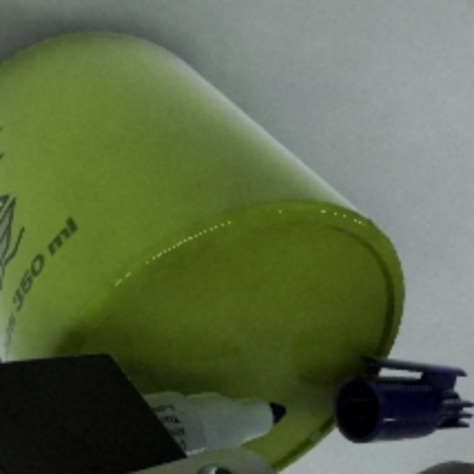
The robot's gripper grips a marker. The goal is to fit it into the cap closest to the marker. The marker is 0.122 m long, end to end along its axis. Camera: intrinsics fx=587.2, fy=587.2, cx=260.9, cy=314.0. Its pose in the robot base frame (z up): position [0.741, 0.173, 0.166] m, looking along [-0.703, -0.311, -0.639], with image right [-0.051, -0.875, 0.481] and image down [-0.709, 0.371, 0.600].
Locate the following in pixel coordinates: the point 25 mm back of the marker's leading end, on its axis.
(190, 432)
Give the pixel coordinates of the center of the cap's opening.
(356, 409)
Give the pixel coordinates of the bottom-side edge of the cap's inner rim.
(358, 438)
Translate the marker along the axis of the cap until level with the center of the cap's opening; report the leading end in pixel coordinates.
(358, 408)
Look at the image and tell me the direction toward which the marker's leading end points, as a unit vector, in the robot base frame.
[-0.54, -0.83, -0.17]
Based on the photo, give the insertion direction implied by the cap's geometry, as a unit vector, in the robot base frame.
[-0.55, -0.83, 0.01]
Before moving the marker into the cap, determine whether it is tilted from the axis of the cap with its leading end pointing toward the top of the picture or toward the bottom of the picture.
up
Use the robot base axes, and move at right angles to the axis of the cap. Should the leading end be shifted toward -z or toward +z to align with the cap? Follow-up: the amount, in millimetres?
-z, 0.2 mm
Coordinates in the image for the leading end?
(284, 410)
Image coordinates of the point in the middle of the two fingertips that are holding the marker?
(9, 440)
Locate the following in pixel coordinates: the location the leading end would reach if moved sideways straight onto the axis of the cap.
(282, 410)
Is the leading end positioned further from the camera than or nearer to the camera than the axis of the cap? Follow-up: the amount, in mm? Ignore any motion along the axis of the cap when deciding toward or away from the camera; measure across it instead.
nearer, 0.3 mm
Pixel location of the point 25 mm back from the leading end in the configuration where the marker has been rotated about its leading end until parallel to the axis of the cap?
(179, 412)
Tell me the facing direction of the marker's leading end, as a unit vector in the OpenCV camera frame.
[0.67, -0.03, 0.74]
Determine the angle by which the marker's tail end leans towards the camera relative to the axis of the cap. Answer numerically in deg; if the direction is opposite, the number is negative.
7
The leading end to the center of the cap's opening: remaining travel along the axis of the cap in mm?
23.0 mm
